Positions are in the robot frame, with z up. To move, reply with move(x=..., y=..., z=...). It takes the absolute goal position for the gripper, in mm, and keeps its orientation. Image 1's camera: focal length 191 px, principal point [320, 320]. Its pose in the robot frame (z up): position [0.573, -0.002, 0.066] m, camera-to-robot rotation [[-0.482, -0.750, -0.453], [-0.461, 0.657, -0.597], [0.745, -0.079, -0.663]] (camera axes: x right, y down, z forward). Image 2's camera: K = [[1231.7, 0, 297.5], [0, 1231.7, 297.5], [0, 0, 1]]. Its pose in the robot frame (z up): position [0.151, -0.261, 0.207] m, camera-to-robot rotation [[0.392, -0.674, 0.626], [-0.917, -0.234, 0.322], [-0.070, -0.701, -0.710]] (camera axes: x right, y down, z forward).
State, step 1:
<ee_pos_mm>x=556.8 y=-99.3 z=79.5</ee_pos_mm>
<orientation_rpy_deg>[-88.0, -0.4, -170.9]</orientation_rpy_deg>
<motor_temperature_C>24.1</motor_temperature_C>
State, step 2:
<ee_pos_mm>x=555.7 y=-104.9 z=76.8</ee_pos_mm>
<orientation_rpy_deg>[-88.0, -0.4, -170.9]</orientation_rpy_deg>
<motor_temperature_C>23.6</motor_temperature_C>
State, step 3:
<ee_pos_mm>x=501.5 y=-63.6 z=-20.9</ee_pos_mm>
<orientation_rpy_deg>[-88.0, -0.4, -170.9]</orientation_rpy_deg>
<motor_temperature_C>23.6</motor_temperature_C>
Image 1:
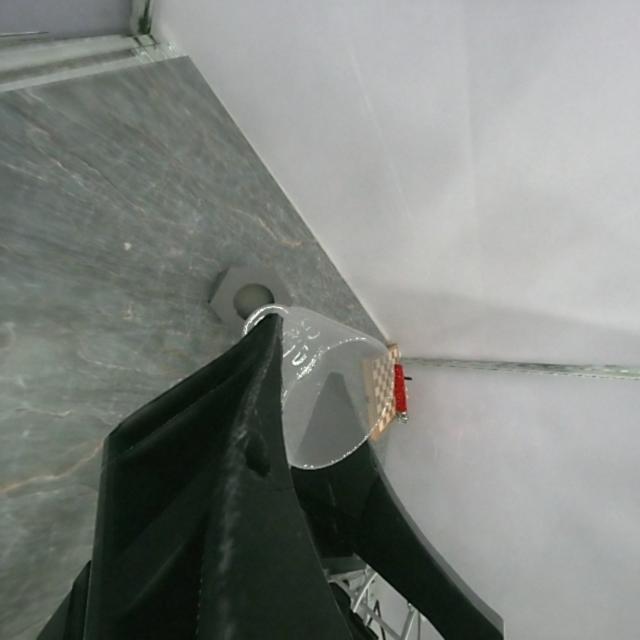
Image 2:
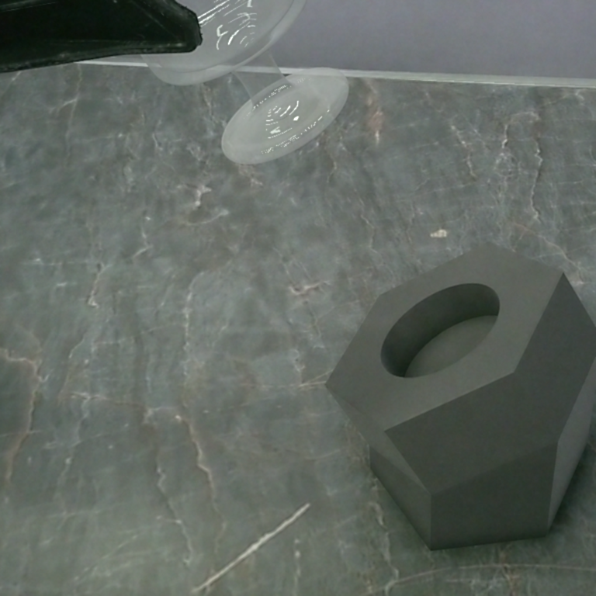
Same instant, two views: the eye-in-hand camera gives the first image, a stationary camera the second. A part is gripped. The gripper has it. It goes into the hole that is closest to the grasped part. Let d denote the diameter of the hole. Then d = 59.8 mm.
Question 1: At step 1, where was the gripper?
x=556.8 y=-99.3 z=79.5
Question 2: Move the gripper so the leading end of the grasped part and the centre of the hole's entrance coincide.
move(x=507.9, y=-125.8, z=-127.0)
